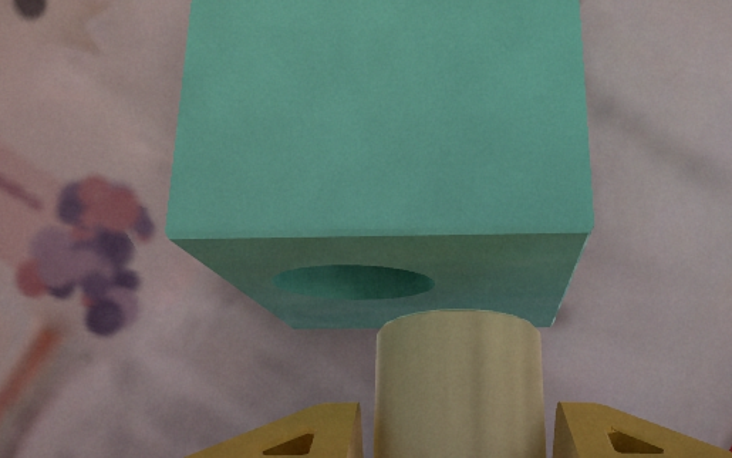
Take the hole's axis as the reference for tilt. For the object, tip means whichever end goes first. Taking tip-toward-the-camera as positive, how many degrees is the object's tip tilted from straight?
-7 degrees
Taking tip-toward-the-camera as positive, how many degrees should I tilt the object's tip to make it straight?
7 degrees
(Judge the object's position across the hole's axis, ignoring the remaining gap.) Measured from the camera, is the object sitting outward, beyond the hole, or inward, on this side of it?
Inward
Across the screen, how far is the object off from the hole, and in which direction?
12.5 mm to the right
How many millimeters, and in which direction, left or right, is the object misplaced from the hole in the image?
12.5 mm, right
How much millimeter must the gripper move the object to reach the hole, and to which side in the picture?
12.5 mm to the left
